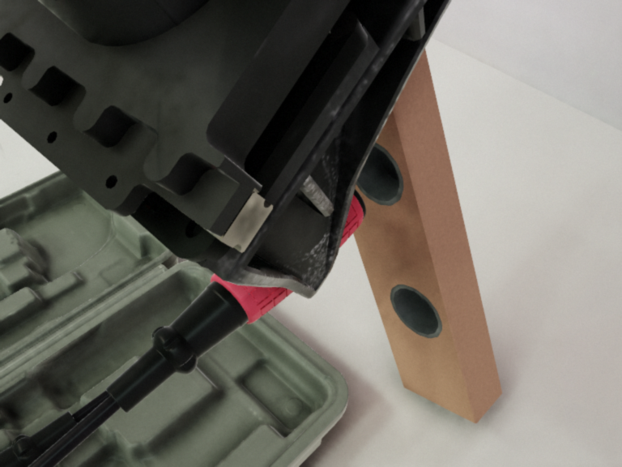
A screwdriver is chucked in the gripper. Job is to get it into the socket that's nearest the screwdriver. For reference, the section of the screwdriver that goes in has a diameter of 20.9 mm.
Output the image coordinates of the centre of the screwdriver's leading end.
(349, 197)
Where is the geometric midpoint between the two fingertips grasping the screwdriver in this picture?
(310, 241)
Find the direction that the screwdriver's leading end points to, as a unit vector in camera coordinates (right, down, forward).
[0.69, -0.60, 0.41]
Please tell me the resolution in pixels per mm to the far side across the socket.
1.7
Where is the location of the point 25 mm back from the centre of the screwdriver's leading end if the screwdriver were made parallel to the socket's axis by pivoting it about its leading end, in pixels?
(296, 233)
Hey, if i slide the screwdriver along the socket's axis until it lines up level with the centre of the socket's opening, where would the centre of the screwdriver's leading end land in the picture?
(373, 181)
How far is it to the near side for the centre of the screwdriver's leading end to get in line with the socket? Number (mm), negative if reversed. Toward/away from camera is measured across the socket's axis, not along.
3.1
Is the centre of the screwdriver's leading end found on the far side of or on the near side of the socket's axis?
Far side
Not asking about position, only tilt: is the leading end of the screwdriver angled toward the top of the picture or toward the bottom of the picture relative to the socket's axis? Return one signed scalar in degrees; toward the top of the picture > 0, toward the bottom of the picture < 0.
6
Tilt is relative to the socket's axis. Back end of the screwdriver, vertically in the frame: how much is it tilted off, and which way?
6°, down
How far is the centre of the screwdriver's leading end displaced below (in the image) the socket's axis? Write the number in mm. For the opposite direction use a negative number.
2.0
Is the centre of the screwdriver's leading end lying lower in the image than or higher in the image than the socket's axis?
Lower
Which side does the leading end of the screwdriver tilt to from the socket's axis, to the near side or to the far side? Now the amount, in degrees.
4° to the near side
